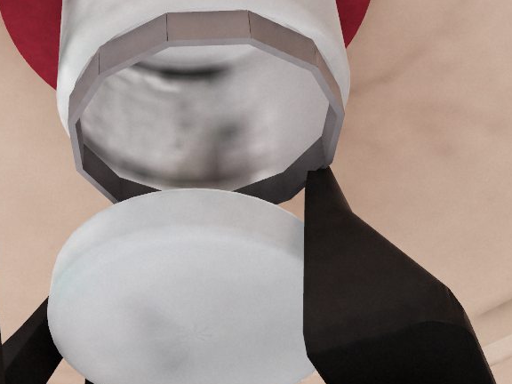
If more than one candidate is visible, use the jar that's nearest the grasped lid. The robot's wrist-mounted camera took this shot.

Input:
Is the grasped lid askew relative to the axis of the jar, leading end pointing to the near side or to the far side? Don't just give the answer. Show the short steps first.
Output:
If it were straight, the grasped lid would be seen about 60° from end-on
It's seen about 50° from end-on
Its rear end leans 60 - 50 = 10° to the near side, so its leading end points to the far side
Final answer: Far side
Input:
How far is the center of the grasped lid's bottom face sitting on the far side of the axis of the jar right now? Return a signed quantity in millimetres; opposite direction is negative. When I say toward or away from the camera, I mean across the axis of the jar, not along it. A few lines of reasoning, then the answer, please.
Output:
Leading end at [193, 293], jar at [205, 143]
Gap along the axis ≈ 19.2 mm
Pushed straight on, it lands at [190, 220]
Its miss has a component of 75.9 px to the far side
Scale that way ≈ 2.92 px/mm
Offset = 75.9 / 2.92 = 26.0 mm
Final answer: 26.0
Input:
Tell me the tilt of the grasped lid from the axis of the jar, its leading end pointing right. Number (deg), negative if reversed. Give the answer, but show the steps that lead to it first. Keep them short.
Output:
Leading end at [193, 293]
10 mm back along its center line: [193, 330]
If it were straight, that would be at [195, 335]
The difference has a component of 1.9 px left
At about 4.83 px/mm, that's 1.9 / 4.83 = 0.4 mm
Its rear end leans asin(0.4 / 10) = 2° that way, so its leading end points right
Final answer: 2
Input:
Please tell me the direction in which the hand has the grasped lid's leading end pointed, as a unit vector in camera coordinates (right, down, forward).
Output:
[0.03, -0.76, 0.65]
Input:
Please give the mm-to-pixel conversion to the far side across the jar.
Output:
3.4
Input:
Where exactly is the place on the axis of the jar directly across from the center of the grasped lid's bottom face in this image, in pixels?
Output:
[210, 222]
